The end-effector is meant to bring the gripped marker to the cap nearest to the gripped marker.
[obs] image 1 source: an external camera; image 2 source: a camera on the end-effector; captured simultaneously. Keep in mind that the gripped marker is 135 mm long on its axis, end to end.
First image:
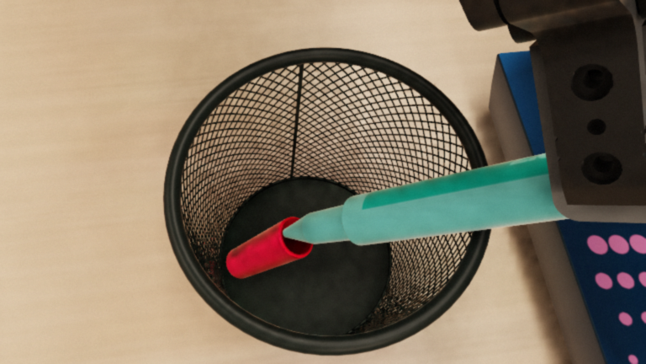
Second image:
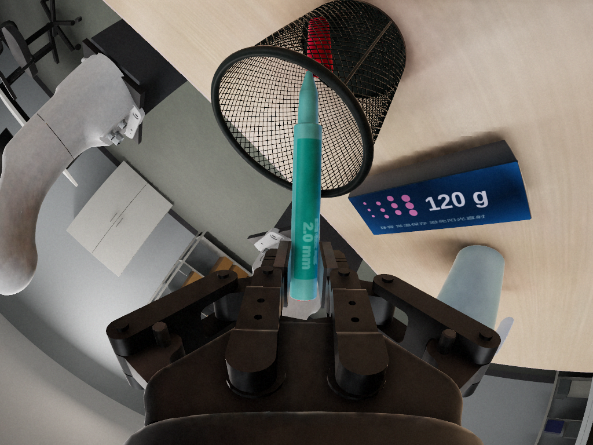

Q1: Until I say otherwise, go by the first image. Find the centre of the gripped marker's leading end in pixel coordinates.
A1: (285, 233)

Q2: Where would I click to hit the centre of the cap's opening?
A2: (297, 236)

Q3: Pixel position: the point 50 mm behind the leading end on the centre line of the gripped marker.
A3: (394, 214)

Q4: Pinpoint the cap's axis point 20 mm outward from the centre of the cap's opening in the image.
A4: (330, 221)

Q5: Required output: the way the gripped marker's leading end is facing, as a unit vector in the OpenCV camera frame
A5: [-0.71, 0.19, 0.68]

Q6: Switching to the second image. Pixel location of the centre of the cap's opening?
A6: (319, 70)

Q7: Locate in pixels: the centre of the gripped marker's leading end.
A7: (309, 70)

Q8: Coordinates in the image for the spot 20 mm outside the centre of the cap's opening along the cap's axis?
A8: (320, 97)

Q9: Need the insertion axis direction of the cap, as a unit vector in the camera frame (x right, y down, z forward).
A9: [0.02, -1.00, 0.07]

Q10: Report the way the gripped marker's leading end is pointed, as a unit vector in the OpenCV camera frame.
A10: [0.02, -0.99, -0.11]

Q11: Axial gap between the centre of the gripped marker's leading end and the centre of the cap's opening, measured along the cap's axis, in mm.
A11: 3.5 mm

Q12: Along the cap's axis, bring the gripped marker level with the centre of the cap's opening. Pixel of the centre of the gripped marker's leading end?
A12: (309, 66)

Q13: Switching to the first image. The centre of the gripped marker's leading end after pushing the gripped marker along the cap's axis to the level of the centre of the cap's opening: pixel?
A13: (279, 235)

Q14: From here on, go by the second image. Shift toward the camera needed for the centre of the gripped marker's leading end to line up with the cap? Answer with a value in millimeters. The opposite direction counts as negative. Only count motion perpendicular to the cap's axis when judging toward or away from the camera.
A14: -4.8

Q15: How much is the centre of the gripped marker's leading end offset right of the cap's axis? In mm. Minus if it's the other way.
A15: -6.5

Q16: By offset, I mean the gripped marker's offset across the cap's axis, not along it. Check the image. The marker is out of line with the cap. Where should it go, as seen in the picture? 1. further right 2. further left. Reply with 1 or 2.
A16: 1

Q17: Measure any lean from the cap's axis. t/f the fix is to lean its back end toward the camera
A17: true
